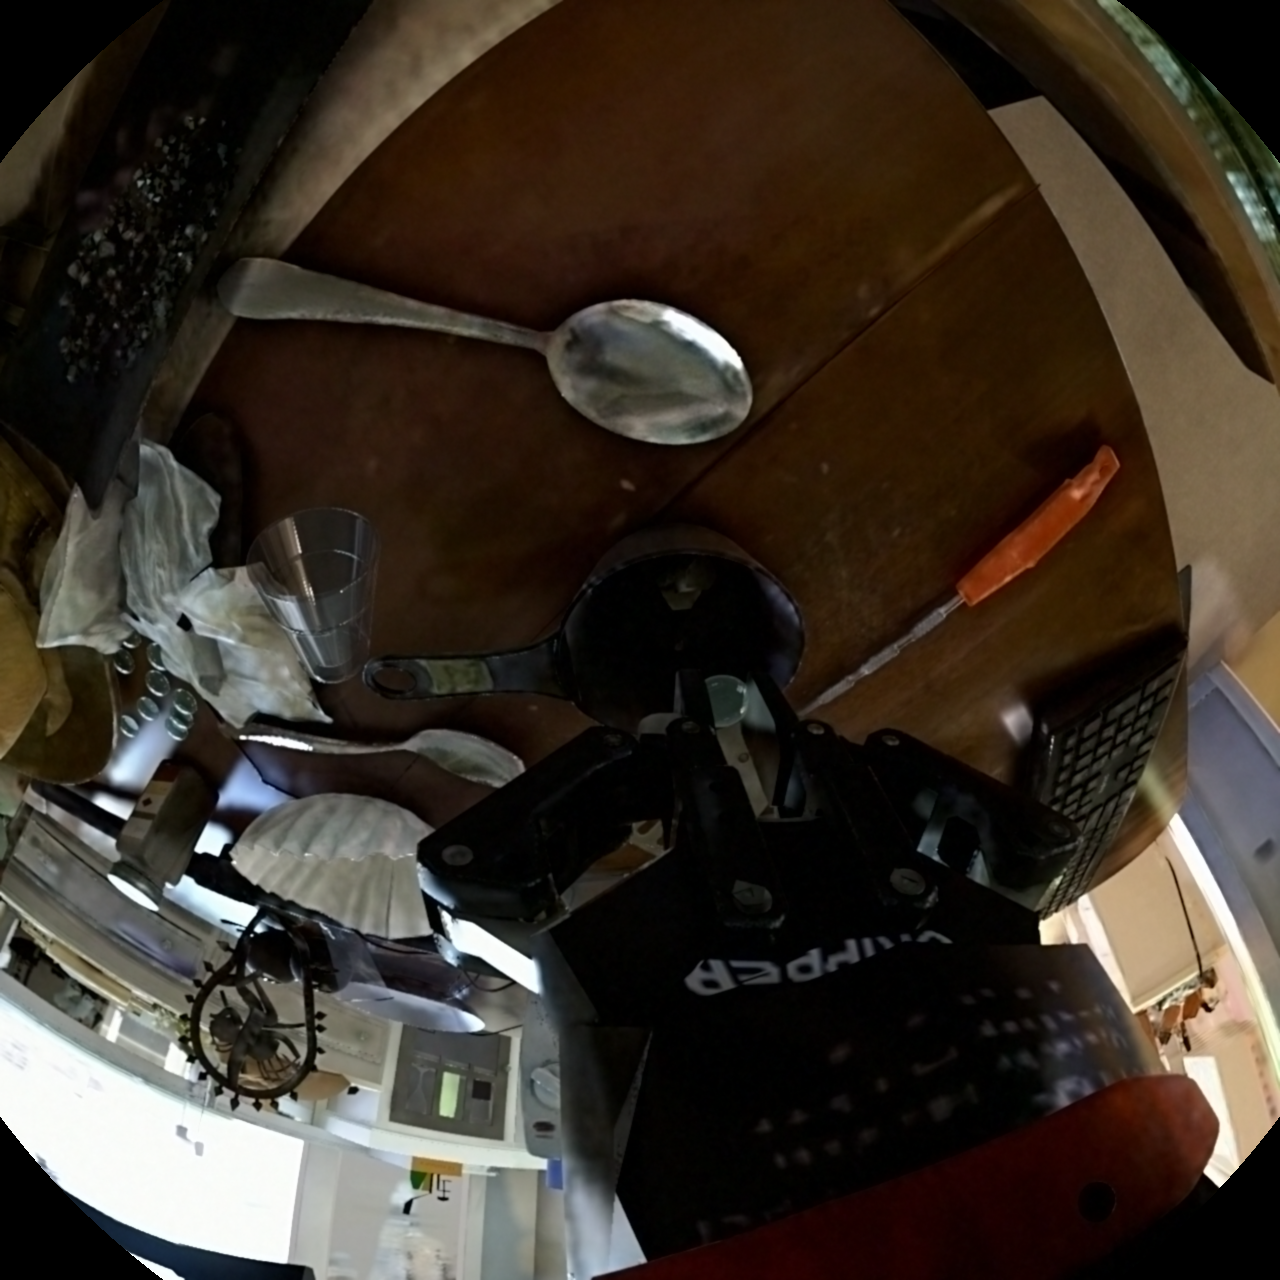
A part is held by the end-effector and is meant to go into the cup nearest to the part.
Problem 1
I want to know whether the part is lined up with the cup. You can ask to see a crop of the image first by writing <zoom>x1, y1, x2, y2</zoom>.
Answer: <zoom>510, 350, 1010, 850</zoom>
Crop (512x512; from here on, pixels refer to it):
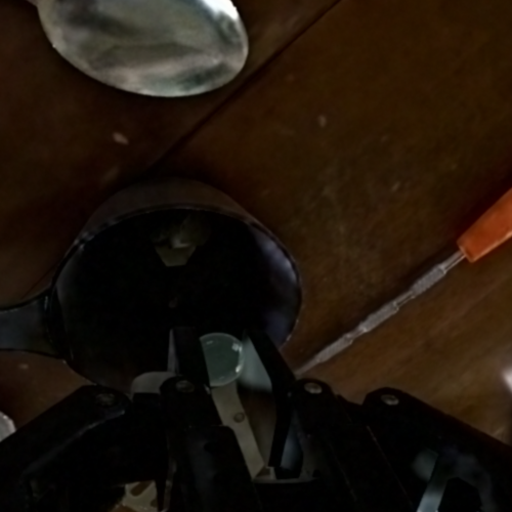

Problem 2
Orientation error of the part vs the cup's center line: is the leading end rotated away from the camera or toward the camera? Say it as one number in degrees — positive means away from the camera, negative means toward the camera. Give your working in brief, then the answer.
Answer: If it were straight, the part would be seen about 44° from end-on
It's seen about 40° from end-on
Its back end leans 44 - 40 = 4° toward the camera, so its leading end points away from the camera
Answer: 4

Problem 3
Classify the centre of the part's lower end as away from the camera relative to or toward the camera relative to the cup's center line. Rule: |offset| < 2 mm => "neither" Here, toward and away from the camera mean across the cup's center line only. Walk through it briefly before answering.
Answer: Leading end at (214, 352), cup at (176, 316)
Gap along the axis ≈ 21.6 mm
Pushed straight in, it lands at (206, 309)
Its miss has a component of 2.8 px toward the camera
Scale that way ≈ 2.27 px/mm
Offset = 2.8 / 2.27 = 1.2 mm
Answer: neither

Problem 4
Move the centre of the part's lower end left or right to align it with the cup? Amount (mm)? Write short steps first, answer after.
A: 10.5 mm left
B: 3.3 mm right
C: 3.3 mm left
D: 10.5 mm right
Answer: Leading end at (214, 352), cup at (176, 316)
Gap along the axis ≈ 21.6 mm
Pushed straight in, it lands at (206, 309)
Its miss has a component of 30.8 px right
Scale that way ≈ 2.94 px/mm
Offset = 30.8 / 2.94 = 10.5 mm
Answer: A
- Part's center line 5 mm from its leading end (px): (216, 363)
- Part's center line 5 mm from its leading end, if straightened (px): (216, 364)
